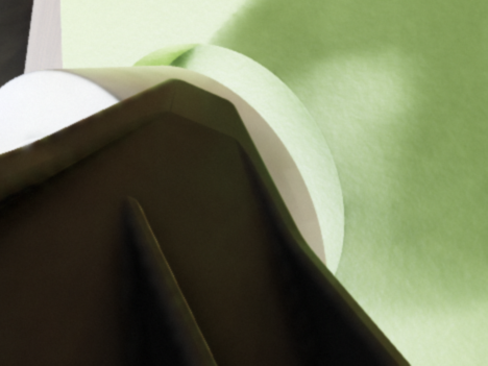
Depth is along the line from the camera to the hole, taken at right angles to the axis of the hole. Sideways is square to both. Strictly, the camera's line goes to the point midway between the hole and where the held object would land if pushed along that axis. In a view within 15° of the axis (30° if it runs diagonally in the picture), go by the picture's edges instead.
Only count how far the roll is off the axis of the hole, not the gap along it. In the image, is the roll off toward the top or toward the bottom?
Bottom
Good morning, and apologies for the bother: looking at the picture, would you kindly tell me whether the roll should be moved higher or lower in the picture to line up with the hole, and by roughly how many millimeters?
Higher, by 6 mm
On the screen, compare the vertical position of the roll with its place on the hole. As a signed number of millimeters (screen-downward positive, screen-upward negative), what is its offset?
+6 mm
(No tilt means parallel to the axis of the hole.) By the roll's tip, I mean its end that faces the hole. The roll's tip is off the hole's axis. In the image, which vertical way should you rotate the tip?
Up
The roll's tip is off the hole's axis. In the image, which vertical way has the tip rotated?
Down
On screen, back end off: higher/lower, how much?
Higher, 4°
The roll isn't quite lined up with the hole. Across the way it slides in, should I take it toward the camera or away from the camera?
away
